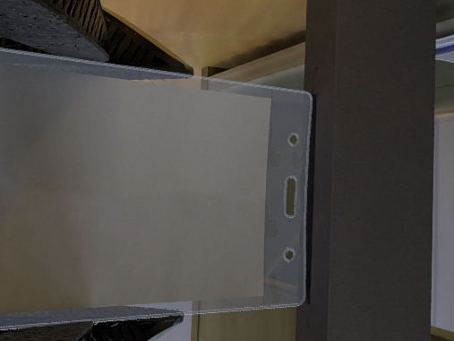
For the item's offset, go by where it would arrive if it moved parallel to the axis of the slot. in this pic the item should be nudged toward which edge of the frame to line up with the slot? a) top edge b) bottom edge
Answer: a
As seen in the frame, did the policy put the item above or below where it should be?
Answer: Below
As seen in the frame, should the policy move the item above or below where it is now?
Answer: Above
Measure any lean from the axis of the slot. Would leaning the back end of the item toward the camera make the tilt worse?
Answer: Yes
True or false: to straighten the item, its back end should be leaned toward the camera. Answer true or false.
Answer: false
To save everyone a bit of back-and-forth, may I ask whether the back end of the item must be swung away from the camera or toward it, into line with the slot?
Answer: Away
